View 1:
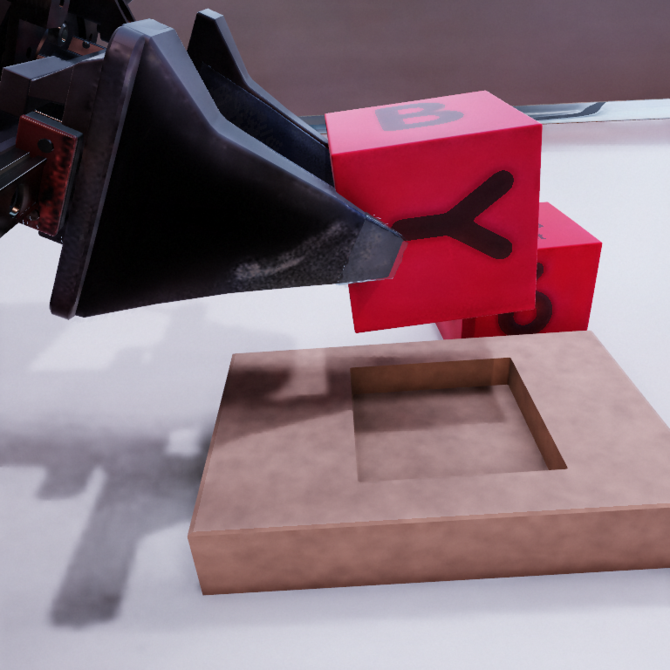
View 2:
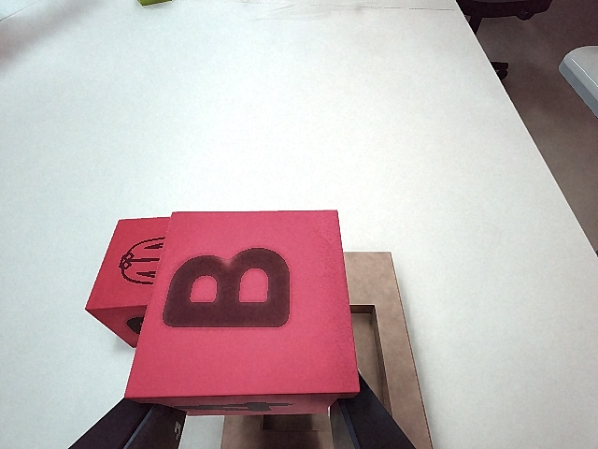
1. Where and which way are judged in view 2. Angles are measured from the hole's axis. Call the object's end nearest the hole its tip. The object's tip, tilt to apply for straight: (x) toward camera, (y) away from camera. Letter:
x

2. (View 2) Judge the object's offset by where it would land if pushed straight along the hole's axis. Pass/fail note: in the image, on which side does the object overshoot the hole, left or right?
Left

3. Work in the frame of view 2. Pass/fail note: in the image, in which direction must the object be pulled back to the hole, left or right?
Right
